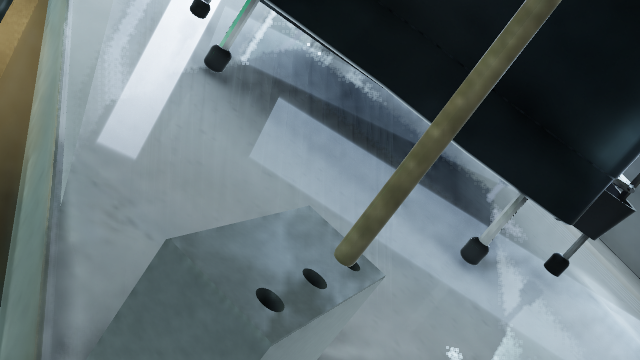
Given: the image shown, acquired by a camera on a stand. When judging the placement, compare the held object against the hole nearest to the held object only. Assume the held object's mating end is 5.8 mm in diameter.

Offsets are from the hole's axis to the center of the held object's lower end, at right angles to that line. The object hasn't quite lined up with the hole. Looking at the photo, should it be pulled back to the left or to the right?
It should be pulled back to the left.
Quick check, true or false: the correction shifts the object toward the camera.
True
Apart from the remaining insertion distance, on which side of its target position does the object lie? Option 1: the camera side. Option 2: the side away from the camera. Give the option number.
2
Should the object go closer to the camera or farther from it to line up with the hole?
Closer
